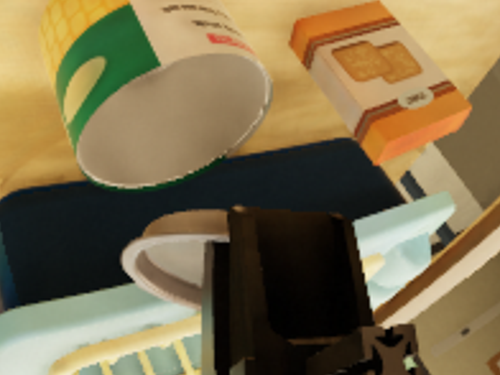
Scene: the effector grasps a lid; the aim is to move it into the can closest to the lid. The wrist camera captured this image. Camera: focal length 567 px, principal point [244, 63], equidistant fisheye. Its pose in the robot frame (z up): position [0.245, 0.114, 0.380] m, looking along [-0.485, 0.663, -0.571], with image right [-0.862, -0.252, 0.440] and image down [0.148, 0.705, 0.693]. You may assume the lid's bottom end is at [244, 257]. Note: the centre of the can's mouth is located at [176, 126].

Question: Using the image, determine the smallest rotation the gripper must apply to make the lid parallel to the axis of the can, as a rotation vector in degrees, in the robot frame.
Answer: [6, -34, 0]
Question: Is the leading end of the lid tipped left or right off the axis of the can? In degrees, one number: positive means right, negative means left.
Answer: 33
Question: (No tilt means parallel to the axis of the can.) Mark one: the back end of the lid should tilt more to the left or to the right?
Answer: right
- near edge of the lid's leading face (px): [229, 209]
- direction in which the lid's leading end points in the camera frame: [0.14, -0.73, 0.67]
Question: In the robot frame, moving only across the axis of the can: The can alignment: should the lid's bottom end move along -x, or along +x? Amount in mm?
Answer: 2.3 mm +x
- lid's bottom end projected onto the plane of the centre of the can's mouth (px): [180, 134]
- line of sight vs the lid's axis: 67°
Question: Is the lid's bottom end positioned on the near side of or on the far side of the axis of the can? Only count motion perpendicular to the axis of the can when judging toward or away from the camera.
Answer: far side
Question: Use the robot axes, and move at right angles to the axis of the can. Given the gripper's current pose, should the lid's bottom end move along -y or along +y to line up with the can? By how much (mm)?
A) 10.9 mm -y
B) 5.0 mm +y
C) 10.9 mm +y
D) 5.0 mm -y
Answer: D
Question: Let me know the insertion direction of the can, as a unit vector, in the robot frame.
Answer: [0.00, 0.00, -1.00]
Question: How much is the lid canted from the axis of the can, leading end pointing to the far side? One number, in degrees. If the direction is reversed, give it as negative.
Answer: 10
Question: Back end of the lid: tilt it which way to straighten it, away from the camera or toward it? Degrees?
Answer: Away from the camera, 10°
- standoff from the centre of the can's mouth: 45.6 mm
